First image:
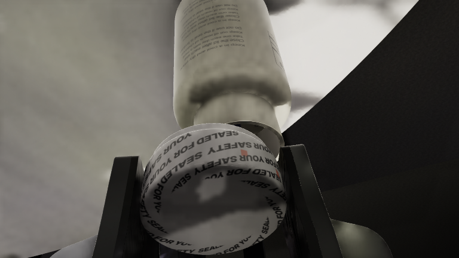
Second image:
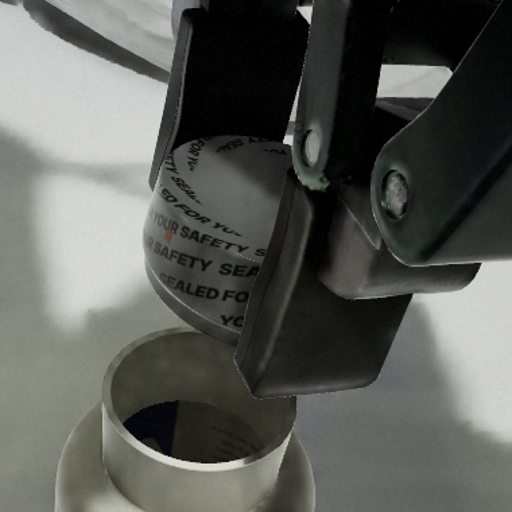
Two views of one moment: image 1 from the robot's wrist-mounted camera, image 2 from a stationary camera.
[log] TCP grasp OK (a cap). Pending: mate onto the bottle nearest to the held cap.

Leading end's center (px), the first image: [211, 169]
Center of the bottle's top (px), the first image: [238, 152]
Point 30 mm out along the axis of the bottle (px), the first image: [248, 231]
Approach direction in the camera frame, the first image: [-0.08, -0.75, 0.66]
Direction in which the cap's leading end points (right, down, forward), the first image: [-0.09, -0.64, 0.76]
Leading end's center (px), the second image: [250, 282]
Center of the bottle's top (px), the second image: [200, 392]
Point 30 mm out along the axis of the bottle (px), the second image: [222, 251]
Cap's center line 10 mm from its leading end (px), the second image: [266, 234]
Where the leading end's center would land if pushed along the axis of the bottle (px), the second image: [238, 342]
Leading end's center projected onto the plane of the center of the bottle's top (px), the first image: [209, 134]
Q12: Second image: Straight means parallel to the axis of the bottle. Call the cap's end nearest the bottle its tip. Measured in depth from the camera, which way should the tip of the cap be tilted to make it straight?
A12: Away from the camera
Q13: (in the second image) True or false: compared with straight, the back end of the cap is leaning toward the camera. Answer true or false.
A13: false
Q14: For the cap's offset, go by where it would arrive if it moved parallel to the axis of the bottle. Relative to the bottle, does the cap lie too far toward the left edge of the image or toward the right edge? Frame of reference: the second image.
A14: It lies too far toward the right edge.
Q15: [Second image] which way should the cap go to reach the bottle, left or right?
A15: left
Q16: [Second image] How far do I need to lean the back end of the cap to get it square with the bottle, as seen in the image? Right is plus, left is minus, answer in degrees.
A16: -8°
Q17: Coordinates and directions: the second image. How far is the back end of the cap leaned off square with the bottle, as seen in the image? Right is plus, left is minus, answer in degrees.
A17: 8°
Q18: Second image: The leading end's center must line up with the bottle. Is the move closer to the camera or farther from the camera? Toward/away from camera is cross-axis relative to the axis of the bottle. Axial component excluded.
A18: Closer
